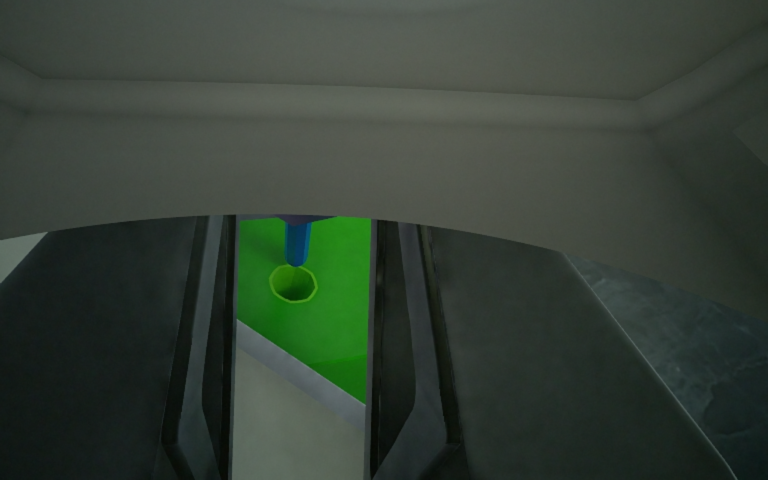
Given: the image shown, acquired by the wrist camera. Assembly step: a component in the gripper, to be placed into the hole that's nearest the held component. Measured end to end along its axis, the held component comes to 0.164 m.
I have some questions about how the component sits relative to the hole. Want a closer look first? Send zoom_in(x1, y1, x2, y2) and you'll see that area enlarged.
zoom_in(210, 180, 380, 350)
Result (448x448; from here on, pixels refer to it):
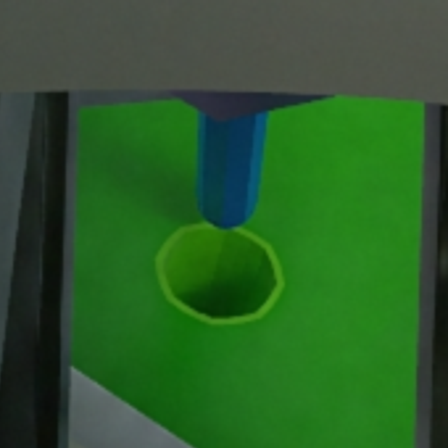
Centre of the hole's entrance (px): (220, 272)
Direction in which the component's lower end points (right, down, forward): [-0.13, 0.33, 0.94]
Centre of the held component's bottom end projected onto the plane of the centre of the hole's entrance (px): (218, 236)
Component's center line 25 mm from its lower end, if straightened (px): (282, 7)
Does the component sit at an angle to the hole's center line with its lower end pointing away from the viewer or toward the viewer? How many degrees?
Away, 23°
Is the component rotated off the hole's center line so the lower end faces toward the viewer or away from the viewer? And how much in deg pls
Away, 23°
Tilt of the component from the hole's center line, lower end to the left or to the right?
Right
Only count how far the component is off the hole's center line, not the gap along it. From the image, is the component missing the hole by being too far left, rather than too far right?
Yes
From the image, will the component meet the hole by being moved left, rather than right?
No
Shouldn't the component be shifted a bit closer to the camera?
Yes
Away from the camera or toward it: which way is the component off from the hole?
away
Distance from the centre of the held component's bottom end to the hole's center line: 0.38 cm
